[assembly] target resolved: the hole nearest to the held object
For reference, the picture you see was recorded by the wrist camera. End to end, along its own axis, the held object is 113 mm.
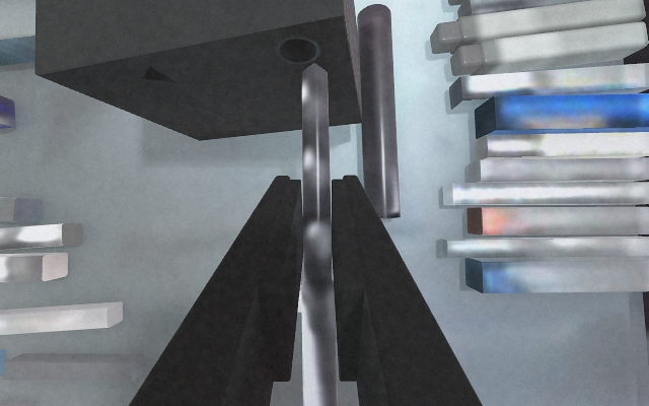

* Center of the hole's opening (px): (298, 51)
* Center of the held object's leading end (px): (314, 64)
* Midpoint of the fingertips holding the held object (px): (317, 213)
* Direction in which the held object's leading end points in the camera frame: [-0.02, -1.00, 0.05]
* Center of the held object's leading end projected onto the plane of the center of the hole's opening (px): (314, 52)
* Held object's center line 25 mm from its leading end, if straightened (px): (317, 143)
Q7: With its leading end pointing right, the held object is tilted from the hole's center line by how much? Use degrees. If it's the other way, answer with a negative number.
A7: +1
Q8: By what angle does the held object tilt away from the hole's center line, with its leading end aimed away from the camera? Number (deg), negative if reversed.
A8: 0
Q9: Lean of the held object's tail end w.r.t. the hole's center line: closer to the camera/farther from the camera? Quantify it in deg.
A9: 0 degrees
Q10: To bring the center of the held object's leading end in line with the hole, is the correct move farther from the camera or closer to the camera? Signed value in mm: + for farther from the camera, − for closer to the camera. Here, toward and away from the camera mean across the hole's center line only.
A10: -1
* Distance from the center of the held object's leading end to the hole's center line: 5 mm
